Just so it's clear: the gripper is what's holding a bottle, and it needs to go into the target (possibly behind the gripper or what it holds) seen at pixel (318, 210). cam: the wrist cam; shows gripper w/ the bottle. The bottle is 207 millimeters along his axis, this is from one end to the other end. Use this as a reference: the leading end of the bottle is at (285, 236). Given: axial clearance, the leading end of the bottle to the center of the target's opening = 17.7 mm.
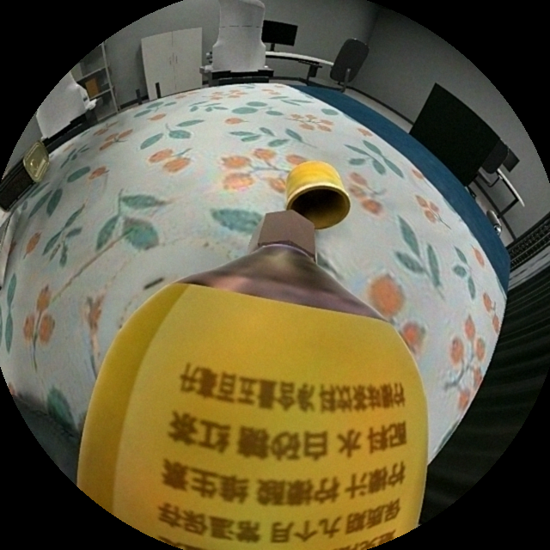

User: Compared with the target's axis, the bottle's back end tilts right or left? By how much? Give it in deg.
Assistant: Left, 5°

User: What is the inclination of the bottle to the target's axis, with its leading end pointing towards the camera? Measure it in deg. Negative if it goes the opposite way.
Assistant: -18

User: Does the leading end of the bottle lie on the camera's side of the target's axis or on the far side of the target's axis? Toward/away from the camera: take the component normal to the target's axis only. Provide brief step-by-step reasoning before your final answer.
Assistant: Leading end at (285, 236), target at (318, 210)
Gap along the axis ≈ 17.7 mm
Pushed straight in, it lands at (283, 206)
Its miss has a component of 8.2 px towards the camera
Scale that way ≈ 1.42 px/mm
Offset = 8.2 / 1.42 = 5.8 mm
=> Camera's side

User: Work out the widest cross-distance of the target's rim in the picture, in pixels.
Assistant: 57 px

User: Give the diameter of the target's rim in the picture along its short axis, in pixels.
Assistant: 38 px

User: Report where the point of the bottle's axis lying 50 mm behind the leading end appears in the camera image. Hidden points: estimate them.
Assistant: (268, 355)

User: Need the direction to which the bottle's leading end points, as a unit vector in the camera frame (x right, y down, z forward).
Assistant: [0.12, -0.75, 0.65]

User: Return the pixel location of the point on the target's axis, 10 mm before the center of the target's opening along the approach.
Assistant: (321, 226)
